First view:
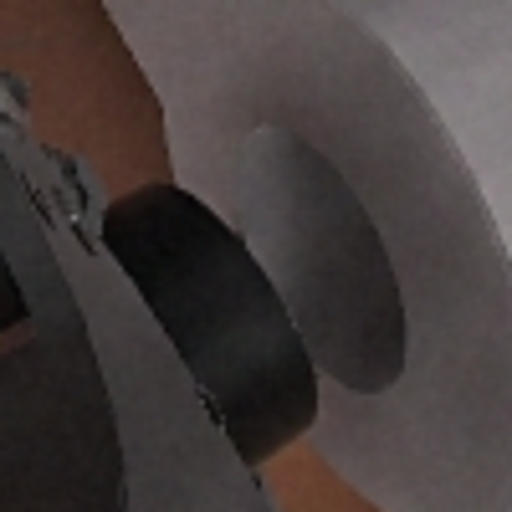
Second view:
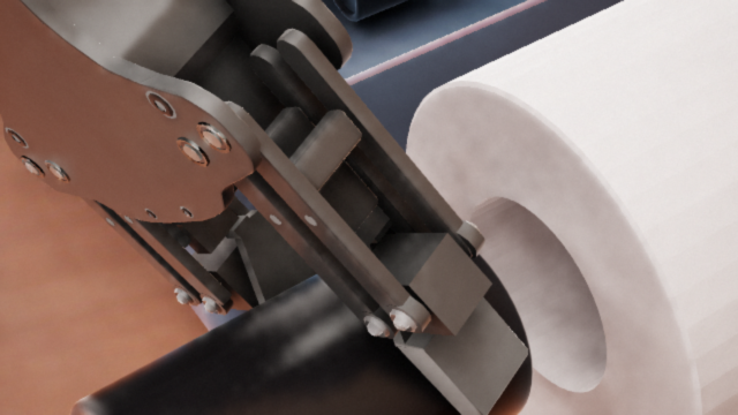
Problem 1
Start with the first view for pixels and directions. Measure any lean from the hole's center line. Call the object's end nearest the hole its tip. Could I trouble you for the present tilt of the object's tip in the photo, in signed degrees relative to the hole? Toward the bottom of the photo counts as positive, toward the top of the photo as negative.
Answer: -7°
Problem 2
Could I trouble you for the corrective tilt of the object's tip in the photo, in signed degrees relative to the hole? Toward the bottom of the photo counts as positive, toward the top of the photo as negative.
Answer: +7°
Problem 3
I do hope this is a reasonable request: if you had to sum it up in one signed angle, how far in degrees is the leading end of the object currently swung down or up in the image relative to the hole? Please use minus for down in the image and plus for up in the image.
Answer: +7°
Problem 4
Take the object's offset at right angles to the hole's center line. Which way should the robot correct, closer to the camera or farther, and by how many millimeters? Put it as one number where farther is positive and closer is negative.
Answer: +3 mm
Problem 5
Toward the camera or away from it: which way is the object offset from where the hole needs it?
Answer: Toward
